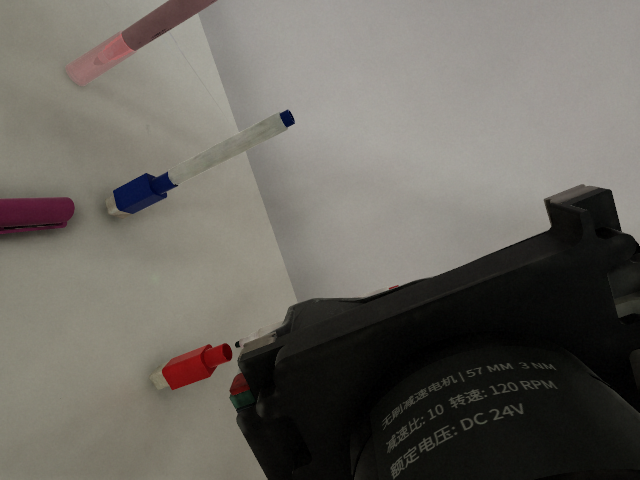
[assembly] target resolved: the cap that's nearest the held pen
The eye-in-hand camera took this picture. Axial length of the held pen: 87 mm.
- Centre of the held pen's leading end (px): (235, 345)
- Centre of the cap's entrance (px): (227, 352)
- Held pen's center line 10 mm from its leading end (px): (252, 339)
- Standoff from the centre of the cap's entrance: 1.7 mm
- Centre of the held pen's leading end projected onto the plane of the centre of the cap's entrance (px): (232, 346)
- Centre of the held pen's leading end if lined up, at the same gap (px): (230, 350)

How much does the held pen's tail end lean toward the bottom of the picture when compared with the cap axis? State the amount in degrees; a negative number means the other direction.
+2

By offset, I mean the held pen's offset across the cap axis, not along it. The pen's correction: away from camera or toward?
Toward the camera.

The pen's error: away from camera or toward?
Away from the camera.
